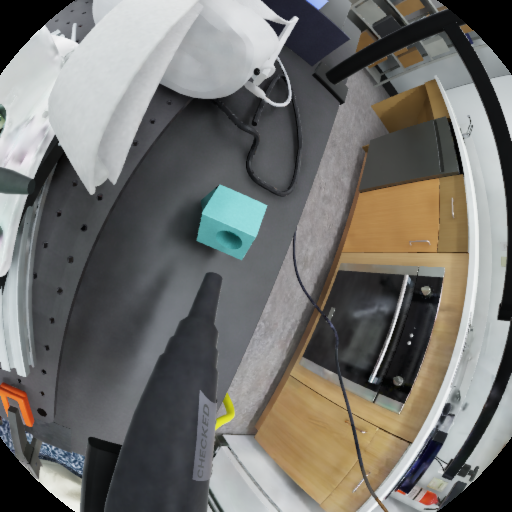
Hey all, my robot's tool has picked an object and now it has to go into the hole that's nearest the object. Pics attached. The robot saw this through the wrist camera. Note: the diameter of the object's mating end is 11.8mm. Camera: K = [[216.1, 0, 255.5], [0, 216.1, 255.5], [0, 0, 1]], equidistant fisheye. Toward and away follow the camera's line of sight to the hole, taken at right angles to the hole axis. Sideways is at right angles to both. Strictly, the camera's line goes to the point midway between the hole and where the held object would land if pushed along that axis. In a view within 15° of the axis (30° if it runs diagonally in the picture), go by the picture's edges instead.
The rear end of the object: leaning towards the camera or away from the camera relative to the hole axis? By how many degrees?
Towards, 6.2°

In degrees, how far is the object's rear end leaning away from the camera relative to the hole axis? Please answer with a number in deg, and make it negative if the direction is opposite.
-6.2

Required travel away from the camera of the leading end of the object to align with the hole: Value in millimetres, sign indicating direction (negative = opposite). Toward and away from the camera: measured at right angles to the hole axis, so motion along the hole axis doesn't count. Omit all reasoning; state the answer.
4

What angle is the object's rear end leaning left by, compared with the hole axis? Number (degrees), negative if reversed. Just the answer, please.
-5.0

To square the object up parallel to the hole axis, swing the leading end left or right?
Right
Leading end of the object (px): [213, 277]
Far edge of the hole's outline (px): [225, 247]
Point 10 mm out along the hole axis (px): [223, 252]
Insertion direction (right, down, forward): [0.26, -0.79, 0.55]
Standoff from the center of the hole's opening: 29 mm
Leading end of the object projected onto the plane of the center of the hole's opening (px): [231, 236]
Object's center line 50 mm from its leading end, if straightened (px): [178, 367]
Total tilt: 8.0°
